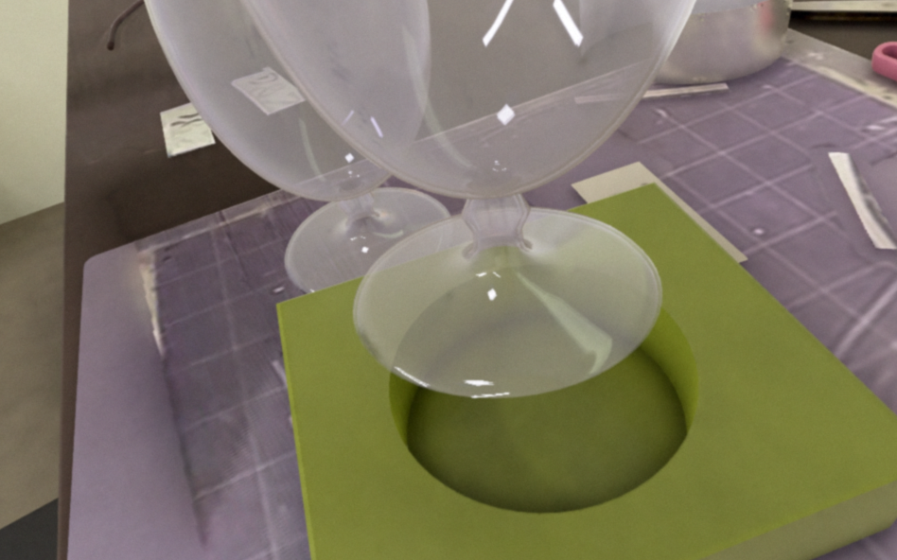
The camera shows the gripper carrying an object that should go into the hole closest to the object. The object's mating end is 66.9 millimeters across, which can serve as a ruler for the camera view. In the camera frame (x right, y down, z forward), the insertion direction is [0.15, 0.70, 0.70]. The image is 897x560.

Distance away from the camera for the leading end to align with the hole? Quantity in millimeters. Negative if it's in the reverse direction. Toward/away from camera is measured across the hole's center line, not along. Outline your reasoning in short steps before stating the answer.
Leading end at (502, 288), hole at (536, 367)
Gap along the axis ≈ 22.3 mm
Pushed straight in, it lands at (511, 351)
Its miss has a component of 18.1 px further from the camera
Scale that way ≈ 3.24 px/mm
Offset = 18.1 / 3.24 = 5.6 mm
So: -5.6
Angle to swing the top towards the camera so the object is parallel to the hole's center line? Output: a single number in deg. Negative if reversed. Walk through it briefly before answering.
Leading end at (502, 288)
50 mm back along its center line: (482, 57)
If it were straight, that would be at (475, 73)
The difference has a component of 17.8 px further from the camera
At about 2.62 px/mm, that's 17.8 / 2.62 = 6.8 mm
Its top leans asin(6.8 / 50) = 8° that way, so its leading end points nearer to the camera
So: 8
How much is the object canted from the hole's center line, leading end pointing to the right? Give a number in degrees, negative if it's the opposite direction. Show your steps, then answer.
Leading end at (502, 288)
50 mm back along its center line: (482, 57)
If it were straight, that would be at (475, 73)
The difference has a component of 8.2 px to the right
At about 5.96 px/mm, that's 8.2 / 5.96 = 1.4 mm
Its top leans asin(1.4 / 50) = 2° that way, so its leading end points to the left
So: -2
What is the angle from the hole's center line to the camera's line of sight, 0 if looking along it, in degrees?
38
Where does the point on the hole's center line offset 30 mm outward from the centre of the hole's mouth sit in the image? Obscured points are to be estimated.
(529, 277)
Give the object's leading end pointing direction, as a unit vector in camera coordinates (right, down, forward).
[0.12, 0.79, 0.60]
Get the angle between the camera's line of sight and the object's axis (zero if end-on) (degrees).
53
